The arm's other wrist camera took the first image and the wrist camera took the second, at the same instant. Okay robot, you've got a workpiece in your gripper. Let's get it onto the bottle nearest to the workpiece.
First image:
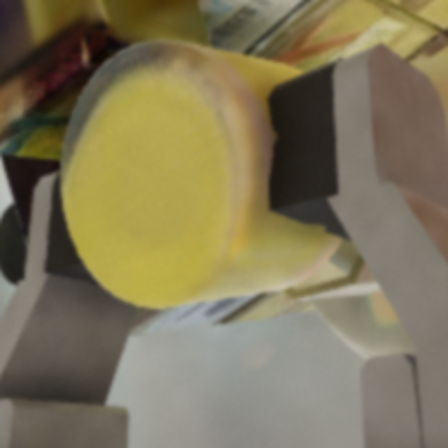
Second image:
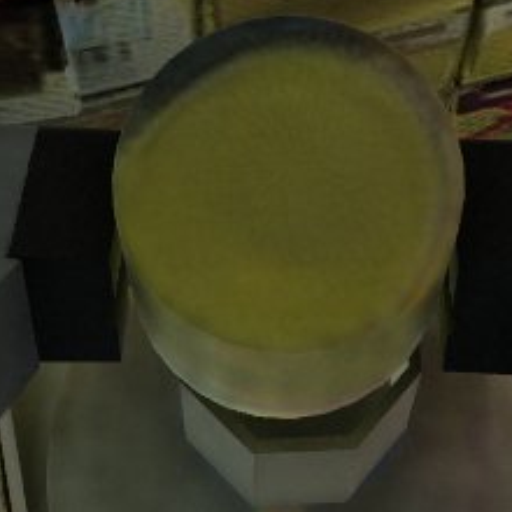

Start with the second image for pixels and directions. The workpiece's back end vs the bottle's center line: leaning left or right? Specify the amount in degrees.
0 deg

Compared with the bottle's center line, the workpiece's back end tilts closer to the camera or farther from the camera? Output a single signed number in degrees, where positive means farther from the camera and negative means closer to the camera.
-3

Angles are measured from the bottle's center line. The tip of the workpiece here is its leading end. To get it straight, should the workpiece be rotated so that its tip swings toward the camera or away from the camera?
Toward the camera

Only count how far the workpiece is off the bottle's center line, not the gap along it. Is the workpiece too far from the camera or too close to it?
Too far from the camera, by 4.8 mm.

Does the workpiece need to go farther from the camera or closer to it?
Closer to the camera, by 4.8 mm.
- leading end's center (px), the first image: (262,176)
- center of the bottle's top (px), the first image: (304,208)
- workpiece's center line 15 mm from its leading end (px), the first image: (194,174)
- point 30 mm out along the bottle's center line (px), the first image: (167,196)
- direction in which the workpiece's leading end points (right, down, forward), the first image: [0.62, 0.04, 0.78]
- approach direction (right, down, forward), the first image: [0.62, 0.10, 0.78]
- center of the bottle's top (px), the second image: (299,325)
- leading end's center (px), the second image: (286,256)
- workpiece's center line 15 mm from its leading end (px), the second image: (287,204)
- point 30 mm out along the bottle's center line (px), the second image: (307,209)
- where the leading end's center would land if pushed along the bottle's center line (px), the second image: (285,281)
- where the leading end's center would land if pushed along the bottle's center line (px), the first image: (290,179)
